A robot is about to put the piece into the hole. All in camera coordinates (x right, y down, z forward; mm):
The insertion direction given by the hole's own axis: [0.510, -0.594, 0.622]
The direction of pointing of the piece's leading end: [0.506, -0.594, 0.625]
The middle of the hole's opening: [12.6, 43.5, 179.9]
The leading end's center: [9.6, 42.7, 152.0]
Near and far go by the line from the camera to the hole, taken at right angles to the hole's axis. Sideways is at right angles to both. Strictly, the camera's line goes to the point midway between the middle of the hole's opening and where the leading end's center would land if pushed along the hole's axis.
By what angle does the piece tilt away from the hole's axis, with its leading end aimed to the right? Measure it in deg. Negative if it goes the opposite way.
-0.2
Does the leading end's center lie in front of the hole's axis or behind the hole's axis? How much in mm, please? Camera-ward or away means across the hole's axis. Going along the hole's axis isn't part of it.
In front, 21.1 mm
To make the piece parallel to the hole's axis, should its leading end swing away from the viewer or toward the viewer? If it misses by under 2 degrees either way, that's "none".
none
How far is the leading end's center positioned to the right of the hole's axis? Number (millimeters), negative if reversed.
2.4
